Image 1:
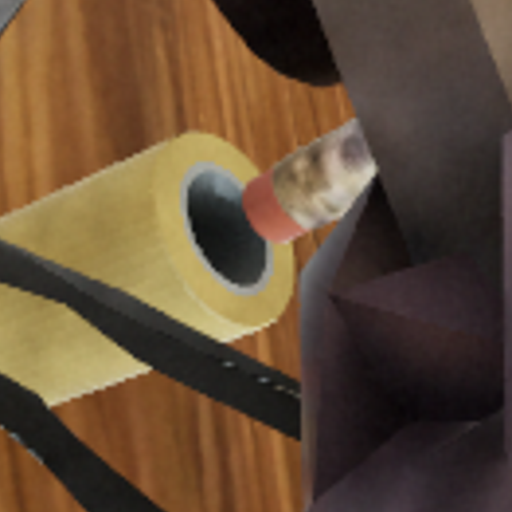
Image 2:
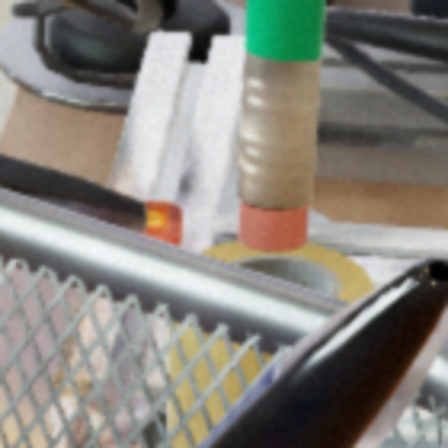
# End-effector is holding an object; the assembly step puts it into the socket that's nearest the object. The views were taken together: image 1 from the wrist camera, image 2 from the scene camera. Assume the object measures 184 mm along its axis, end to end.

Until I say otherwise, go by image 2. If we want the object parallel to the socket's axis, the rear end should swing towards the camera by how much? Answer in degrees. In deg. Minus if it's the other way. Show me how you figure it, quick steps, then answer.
If it were straight, the object would be seen about 62° from end-on
It's seen about 67° from end-on
Its rear end leans 67 - 62 = 5° away from the camera, so its leading end points towards the camera
Answer: 5

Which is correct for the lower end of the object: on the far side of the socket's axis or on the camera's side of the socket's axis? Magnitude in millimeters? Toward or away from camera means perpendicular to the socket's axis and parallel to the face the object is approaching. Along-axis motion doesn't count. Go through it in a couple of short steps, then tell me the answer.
Image 2: leading end at (271, 244), socket at (271, 286)
Image 1: leading end at (263, 213), socket at (227, 228)
Let g be the gap along the axis, d the offset away from image 2's camera, and s the offset to the right in image 2
s ≈ 0.0 mm
In image 2 it looks 5.3 mm out along the axis: 0.87 g + 0.49 d = 5.3
In image 1 it looks 5.0 mm out along the axis: 0.8 g - 0.52 d + 0.29 s = 5.0
Solving: g = 6.2 mm, d = -0.1 mm
Answer: 0.1 mm to the camera's side

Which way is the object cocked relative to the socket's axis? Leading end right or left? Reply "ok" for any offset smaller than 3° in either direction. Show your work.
Leading end at (271, 244)
30 mm back along its center line: (287, 15)
If it were straight, that would be at (277, 22)
The difference has a component of 9.6 px right
At about 8.34 px/mm, that's 9.6 / 8.34 = 1.2 mm
Its rear end leans asin(1.2 / 30) = 2° that way, so its leading end points left
Answer: ok
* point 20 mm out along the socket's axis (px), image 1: (347, 176)
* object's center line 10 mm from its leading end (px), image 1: (319, 183)
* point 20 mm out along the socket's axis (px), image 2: (274, 144)
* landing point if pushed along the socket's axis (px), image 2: (270, 287)
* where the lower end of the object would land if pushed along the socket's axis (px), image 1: (228, 229)
